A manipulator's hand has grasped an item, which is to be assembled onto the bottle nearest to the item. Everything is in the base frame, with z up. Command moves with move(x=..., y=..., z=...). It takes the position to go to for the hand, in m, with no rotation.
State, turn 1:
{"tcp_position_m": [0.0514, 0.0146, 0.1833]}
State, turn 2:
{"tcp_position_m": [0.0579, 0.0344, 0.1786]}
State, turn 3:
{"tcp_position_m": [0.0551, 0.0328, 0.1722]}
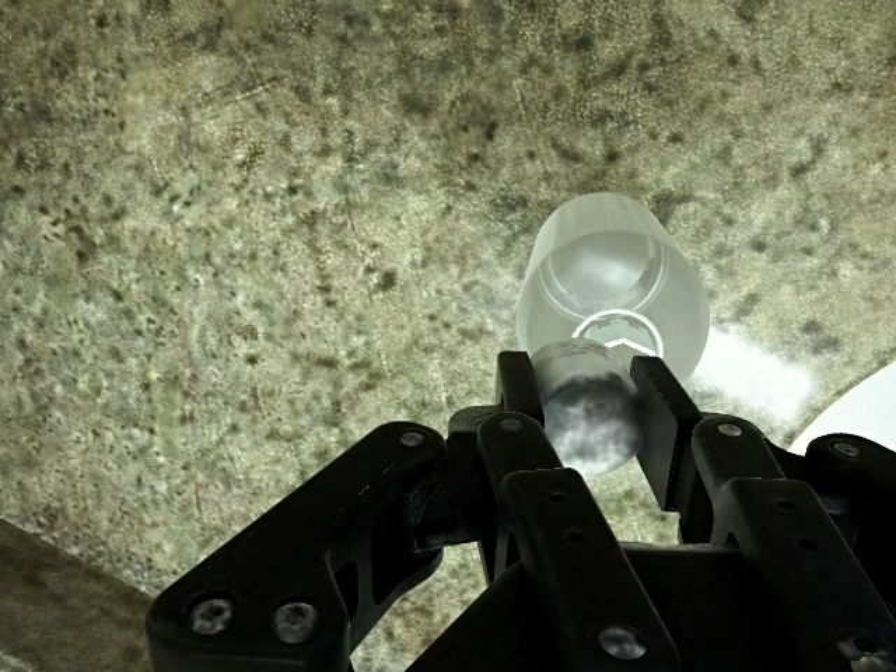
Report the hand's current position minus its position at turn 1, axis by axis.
[0.0037, 0.0182, -0.0111]

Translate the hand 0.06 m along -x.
move(x=-0.0049, y=0.0328, z=0.1722)
